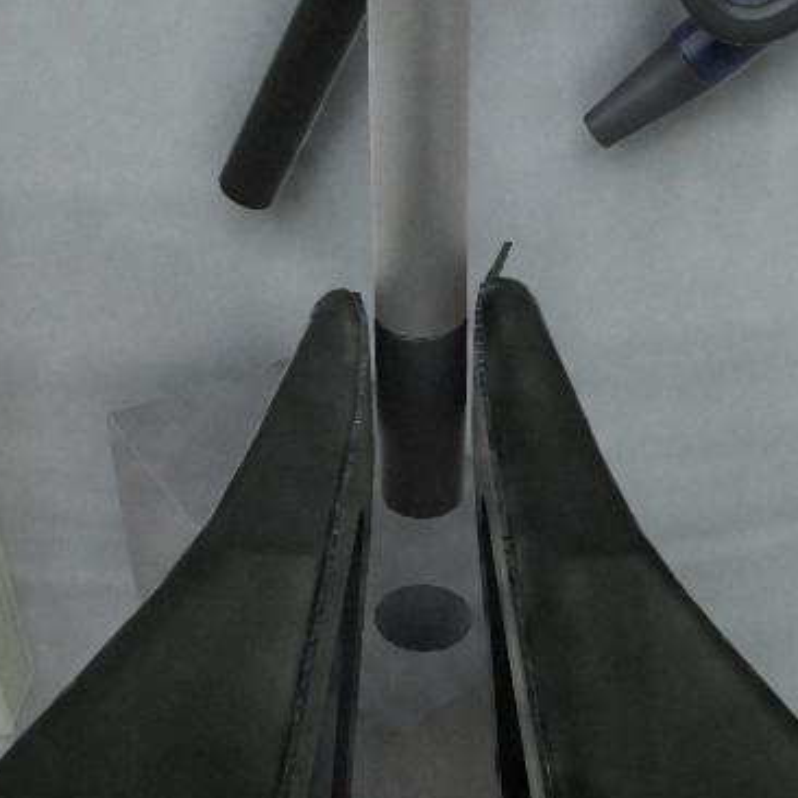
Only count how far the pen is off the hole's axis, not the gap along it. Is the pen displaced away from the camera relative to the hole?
No
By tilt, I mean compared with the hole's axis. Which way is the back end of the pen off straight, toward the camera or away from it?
Toward the camera, by 3°.
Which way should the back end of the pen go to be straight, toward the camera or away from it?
Away from the camera, by 3°.
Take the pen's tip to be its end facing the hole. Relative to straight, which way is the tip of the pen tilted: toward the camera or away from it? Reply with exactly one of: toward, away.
away
